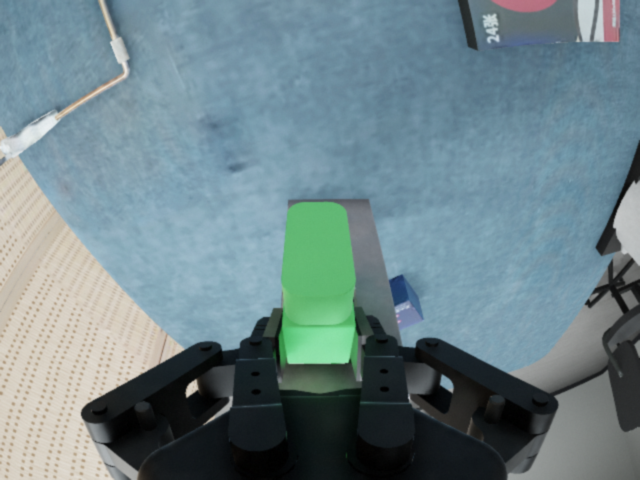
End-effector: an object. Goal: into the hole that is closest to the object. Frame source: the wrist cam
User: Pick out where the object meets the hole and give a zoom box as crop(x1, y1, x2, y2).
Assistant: crop(220, 210, 420, 410)
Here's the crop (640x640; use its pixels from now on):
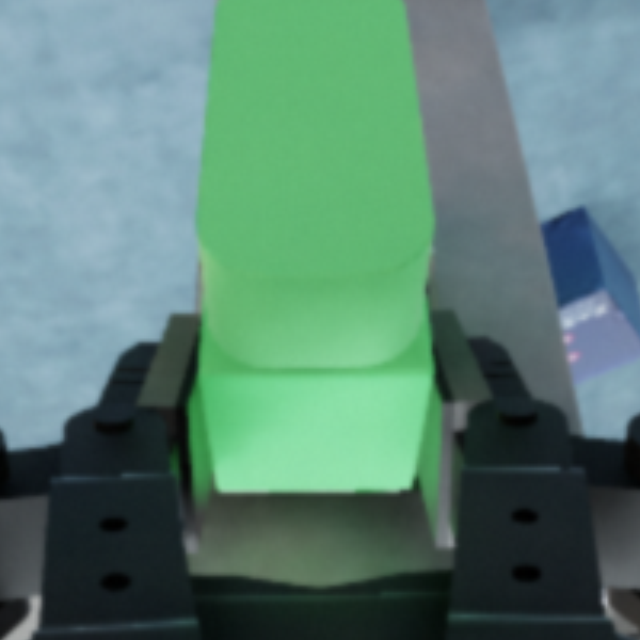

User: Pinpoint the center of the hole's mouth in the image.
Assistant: [355, 333]

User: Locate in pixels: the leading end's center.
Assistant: [312, 333]

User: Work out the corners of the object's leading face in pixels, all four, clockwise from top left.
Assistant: [230, 202], [388, 201], [414, 492], [216, 494]

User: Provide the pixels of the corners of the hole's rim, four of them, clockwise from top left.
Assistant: [267, 203], [426, 200], [462, 488], [267, 495]

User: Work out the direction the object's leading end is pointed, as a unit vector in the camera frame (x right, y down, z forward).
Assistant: [-0.02, 0.74, 0.67]

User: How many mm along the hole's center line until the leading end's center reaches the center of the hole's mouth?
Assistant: 4.8 mm

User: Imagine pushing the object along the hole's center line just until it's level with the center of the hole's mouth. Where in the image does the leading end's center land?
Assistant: [312, 348]

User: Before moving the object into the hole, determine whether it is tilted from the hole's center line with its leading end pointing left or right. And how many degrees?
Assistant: 0°

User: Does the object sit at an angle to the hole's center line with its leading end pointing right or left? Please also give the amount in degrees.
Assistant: 0°

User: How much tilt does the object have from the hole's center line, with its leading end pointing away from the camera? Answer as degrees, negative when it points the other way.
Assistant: -1

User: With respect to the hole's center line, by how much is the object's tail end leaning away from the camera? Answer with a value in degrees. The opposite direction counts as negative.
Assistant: 1

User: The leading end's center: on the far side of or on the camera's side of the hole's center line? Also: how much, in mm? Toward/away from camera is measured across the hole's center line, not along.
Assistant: Camera's side, 3.5 mm

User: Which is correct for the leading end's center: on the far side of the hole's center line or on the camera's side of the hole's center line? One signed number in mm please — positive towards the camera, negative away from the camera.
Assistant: 3.5

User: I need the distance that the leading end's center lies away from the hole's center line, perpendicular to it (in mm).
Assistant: 8.6 mm
